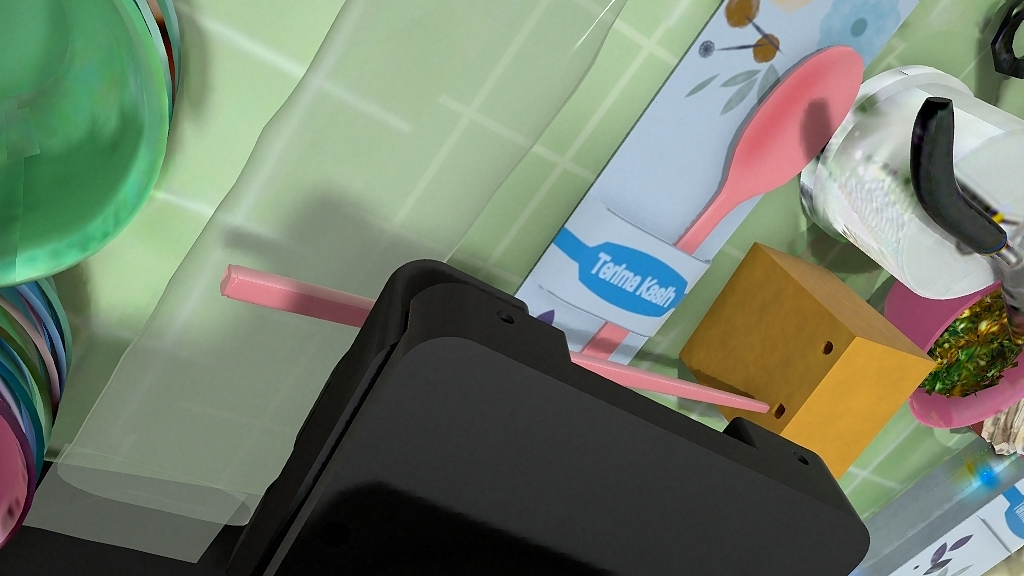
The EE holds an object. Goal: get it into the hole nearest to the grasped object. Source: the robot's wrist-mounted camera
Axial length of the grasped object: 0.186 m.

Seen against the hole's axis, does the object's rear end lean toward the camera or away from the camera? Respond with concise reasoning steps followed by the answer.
Leading end at [765, 407]
50 mm back along its center line: [667, 384]
If it were straight, that would be at [652, 379]
The difference has a component of 13.7 px toward the camera
At about 2.08 px/mm, that's 13.7 / 2.08 = 6.6 mm
Its rear end leans asin(6.6 / 50) = 8° that way, so its leading end points away from the camera
Final answer: Toward
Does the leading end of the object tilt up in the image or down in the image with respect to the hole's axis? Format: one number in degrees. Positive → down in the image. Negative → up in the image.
0
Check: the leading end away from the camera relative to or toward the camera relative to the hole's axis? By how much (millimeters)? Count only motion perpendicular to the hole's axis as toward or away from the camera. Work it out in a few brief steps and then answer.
Leading end at [765, 407], hole at [778, 410]
Gap along the axis ≈ 2.9 mm
Pushed straight in, it lands at [770, 409]
Its miss has a component of 7.9 px away from the camera
Scale that way ≈ 2.27 px/mm
Offset = 7.9 / 2.27 = 3.5 mm
Final answer: Away, 3.5 mm
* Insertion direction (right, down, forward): [0.85, 0.25, 0.46]
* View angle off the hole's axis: 42°
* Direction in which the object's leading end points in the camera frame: [0.79, 0.23, 0.57]
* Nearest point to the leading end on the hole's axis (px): [772, 409]
